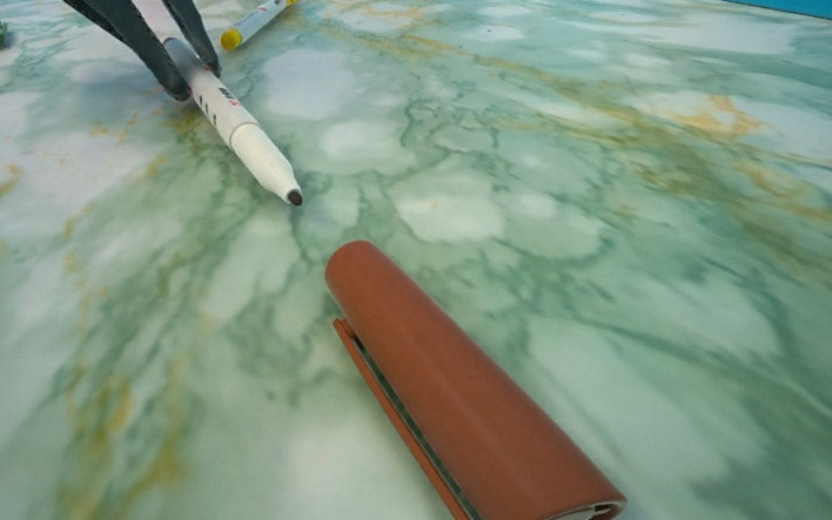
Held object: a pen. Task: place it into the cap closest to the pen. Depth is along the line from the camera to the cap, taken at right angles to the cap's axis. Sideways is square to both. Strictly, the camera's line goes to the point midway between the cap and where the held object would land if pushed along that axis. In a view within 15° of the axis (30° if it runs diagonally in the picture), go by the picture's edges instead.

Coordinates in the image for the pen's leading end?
(300, 204)

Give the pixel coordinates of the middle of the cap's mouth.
(351, 265)

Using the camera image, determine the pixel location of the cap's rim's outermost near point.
(339, 250)

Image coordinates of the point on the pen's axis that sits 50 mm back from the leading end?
(227, 115)

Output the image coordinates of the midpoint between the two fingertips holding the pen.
(196, 77)

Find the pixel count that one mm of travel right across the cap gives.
6.0

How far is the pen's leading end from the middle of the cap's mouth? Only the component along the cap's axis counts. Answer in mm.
20.8 mm

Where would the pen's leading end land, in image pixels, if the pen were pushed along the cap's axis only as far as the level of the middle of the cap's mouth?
(349, 265)

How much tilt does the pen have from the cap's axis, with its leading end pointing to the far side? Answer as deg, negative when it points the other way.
+3

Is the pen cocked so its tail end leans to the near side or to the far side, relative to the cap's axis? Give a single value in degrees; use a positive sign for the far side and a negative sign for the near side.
-3

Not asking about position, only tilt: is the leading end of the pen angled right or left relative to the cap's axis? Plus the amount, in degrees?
0 deg
